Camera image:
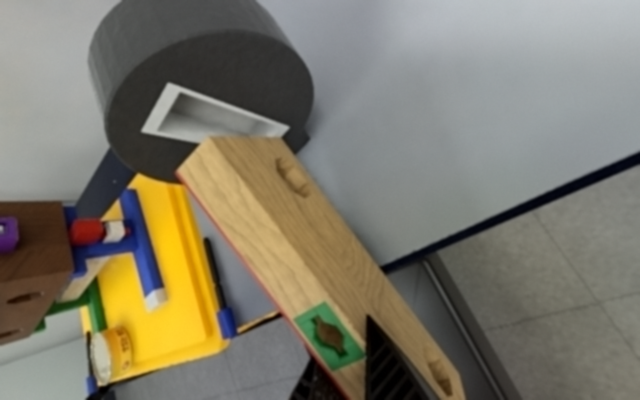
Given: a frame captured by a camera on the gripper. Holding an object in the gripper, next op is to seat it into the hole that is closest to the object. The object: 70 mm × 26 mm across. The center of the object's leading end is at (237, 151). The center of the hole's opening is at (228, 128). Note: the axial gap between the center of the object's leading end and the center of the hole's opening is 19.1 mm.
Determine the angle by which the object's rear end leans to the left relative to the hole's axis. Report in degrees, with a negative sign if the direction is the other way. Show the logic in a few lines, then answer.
Leading end at (237, 151)
50 mm back along its center line: (291, 222)
If it were straight, that would be at (274, 227)
The difference has a component of 17.5 px to the right
At about 1.9 px/mm, that's 17.5 / 1.9 = 9.2 mm
Its rear end leans asin(9.2 / 50) = 11° that way, so its leading end points to the left
Answer: -11
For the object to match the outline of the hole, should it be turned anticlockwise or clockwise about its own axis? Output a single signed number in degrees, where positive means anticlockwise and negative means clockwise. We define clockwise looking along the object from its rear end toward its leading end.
6
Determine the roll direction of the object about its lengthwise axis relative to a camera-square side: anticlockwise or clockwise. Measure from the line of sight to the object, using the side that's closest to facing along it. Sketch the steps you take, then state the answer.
Across its leading end, its midline runs from (223, 165) to (252, 136)
Square to the camera, that would run from (217, 164) to (256, 138)
So it's rolled about 29° anticlockwise
Answer: anticlockwise
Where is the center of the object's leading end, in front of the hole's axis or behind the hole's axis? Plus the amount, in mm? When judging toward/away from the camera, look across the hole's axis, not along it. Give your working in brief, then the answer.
Leading end at (237, 151), hole at (228, 128)
Gap along the axis ≈ 19.1 mm
Pushed straight in, it lands at (225, 126)
Its miss has a component of 4.0 px toward the viewer
Scale that way ≈ 1.17 px/mm
Offset = 4.0 / 1.17 = 3.4 mm
Answer: in front, 3.4 mm
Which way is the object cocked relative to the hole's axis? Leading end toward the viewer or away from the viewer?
toward
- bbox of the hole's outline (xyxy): [156, 91, 282, 152]
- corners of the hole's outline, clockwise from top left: (179, 91), (282, 127), (259, 152), (156, 131)
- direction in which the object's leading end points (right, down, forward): [-0.60, -0.80, -0.01]
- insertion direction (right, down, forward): [-0.48, -0.83, 0.30]
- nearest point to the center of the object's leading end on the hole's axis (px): (241, 153)
